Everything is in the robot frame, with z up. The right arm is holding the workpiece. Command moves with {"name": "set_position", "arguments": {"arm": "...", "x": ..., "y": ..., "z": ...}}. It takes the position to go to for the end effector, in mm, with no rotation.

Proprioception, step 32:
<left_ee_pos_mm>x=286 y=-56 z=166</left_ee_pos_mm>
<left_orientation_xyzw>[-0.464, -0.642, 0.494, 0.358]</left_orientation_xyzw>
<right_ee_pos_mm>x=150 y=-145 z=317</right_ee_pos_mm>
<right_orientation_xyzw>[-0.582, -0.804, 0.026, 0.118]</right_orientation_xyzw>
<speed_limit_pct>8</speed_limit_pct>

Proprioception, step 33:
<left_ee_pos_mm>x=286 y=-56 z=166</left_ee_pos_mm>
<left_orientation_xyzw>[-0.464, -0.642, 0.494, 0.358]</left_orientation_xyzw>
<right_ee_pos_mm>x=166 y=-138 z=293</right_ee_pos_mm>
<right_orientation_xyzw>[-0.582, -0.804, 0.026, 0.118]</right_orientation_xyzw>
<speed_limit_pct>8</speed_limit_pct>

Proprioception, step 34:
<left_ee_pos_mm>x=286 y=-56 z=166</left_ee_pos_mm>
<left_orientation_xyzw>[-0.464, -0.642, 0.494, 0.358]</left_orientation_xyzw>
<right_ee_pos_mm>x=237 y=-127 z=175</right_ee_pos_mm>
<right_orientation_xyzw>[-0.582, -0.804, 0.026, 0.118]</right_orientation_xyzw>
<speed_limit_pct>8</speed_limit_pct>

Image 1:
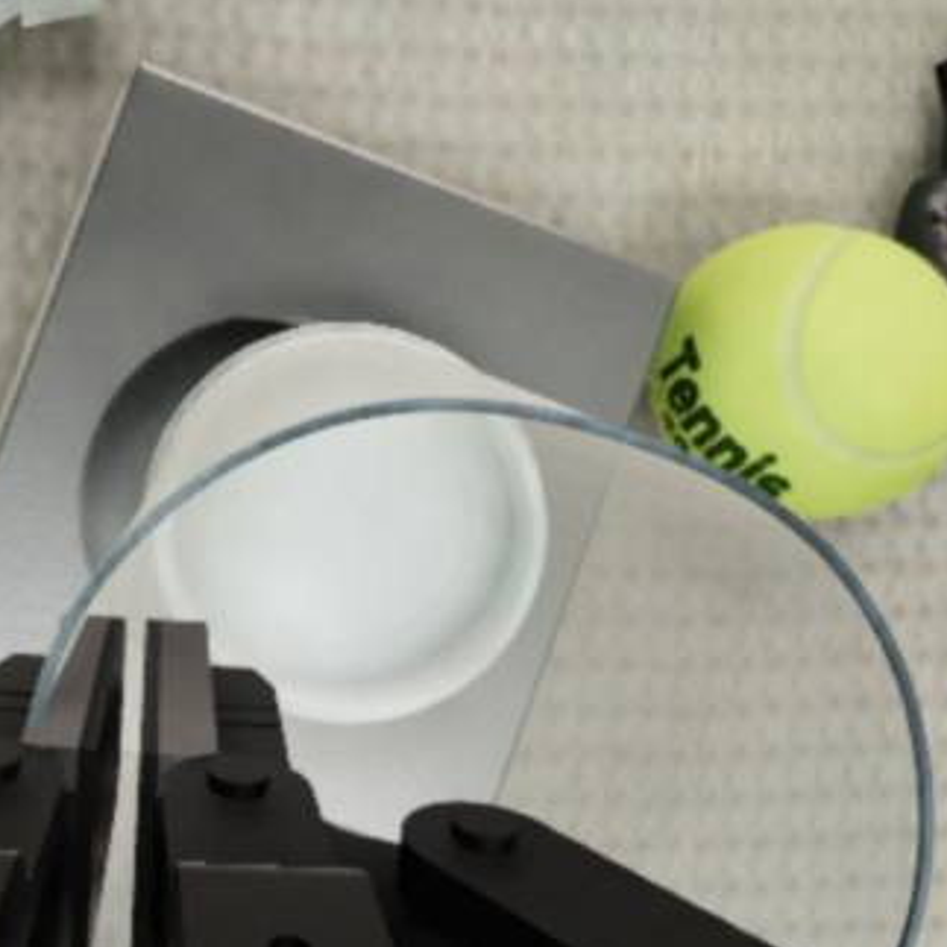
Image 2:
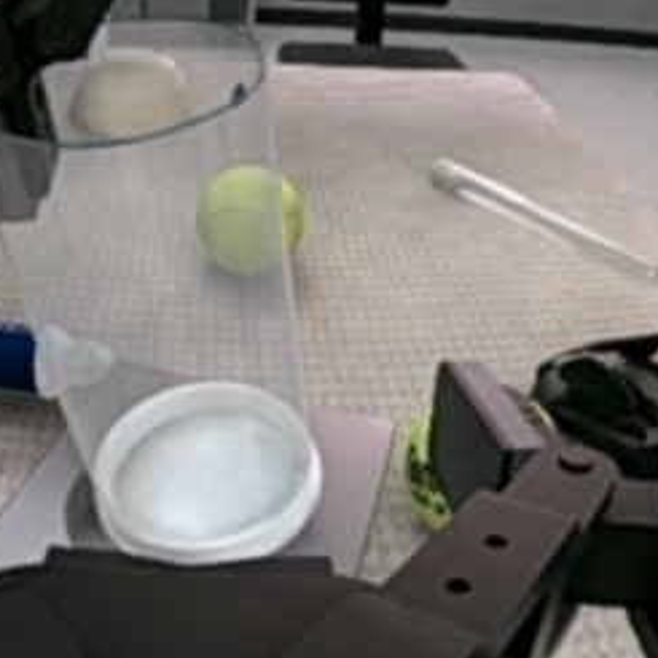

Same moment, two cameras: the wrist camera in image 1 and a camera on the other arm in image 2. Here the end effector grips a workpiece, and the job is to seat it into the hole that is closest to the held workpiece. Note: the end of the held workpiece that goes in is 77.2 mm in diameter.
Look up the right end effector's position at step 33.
x=166 y=-138 z=293
